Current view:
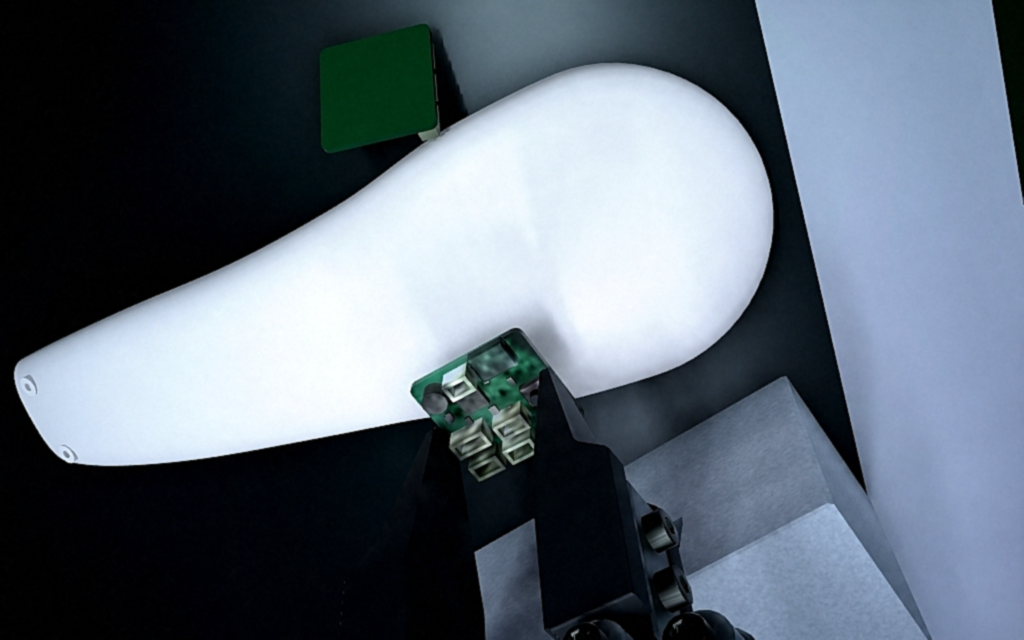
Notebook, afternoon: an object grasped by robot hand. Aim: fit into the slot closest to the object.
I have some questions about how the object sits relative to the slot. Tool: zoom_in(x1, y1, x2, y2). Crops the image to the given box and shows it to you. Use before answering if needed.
zoom_in(380, 260, 760, 640)
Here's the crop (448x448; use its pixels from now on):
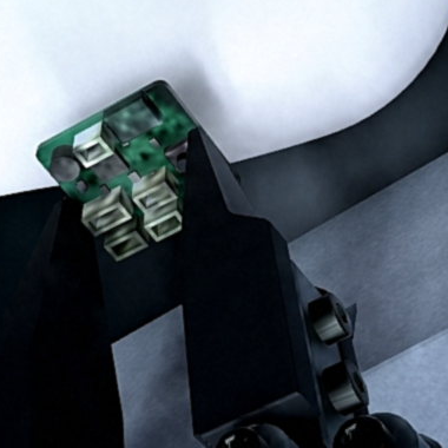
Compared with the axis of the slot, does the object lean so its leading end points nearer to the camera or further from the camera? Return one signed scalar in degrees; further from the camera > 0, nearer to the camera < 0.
12
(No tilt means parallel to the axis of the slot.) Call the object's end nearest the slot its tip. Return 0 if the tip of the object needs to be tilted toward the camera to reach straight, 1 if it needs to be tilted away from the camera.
0
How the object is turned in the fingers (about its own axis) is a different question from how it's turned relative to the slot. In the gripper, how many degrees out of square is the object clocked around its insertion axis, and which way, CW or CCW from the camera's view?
2° CW
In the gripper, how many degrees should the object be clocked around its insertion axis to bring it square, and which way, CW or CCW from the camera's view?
2° CCW
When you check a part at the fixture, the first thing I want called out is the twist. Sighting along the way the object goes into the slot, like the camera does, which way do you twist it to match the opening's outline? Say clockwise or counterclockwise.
counterclockwise
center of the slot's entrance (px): (283, 359)
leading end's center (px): (179, 225)
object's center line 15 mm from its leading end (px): (125, 159)
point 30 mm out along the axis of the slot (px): (176, 219)
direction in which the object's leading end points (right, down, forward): [0.55, 0.72, 0.42]
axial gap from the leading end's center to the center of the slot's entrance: 28.9 mm
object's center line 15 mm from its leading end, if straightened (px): (123, 152)
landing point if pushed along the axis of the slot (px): (281, 359)
